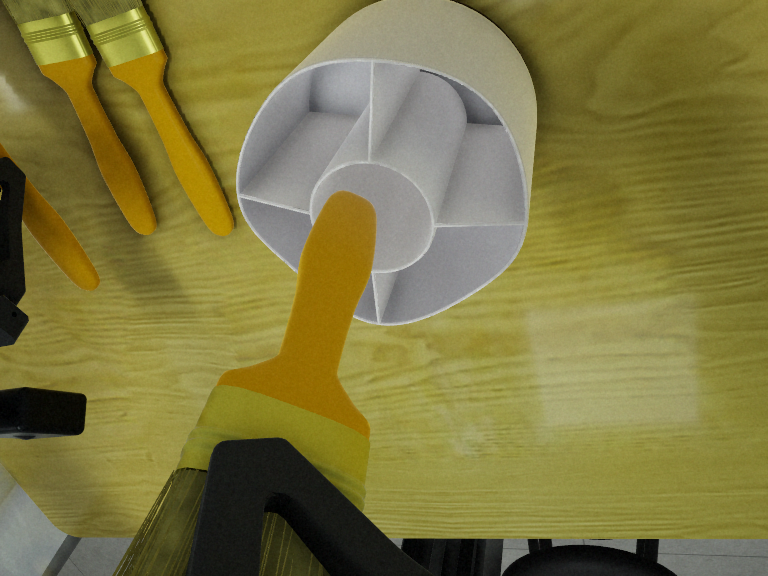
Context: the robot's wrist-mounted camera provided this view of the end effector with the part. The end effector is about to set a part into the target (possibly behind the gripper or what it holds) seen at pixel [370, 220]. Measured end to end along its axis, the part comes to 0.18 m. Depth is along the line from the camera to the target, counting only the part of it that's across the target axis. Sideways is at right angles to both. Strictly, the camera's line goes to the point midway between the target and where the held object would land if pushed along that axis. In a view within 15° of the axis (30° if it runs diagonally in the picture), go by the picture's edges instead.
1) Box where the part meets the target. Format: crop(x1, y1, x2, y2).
crop(230, 30, 540, 340)
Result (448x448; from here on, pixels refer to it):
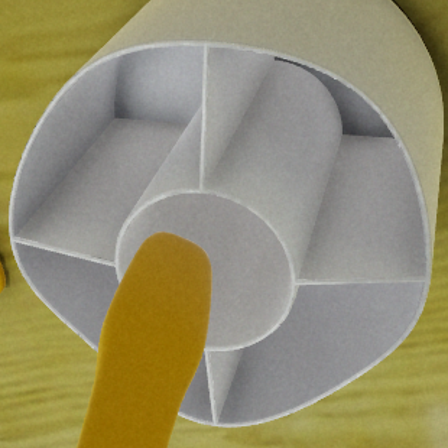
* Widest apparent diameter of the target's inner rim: 176 px
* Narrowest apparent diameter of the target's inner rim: 148 px
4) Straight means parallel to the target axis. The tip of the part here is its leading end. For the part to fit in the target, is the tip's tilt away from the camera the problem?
Yes
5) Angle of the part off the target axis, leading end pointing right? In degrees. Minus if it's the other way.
-5
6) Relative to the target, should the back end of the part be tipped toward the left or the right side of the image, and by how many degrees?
Toward the left side, 5 degrees
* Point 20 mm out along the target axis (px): (186, 312)
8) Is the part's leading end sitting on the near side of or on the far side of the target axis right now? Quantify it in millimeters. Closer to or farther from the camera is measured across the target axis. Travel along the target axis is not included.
Near side, 16 mm
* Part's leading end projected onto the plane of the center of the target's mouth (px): (195, 215)
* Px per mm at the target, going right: 3.6
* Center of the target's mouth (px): (203, 275)
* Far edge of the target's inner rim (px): (171, 337)
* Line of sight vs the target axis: 33°
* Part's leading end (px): (180, 244)
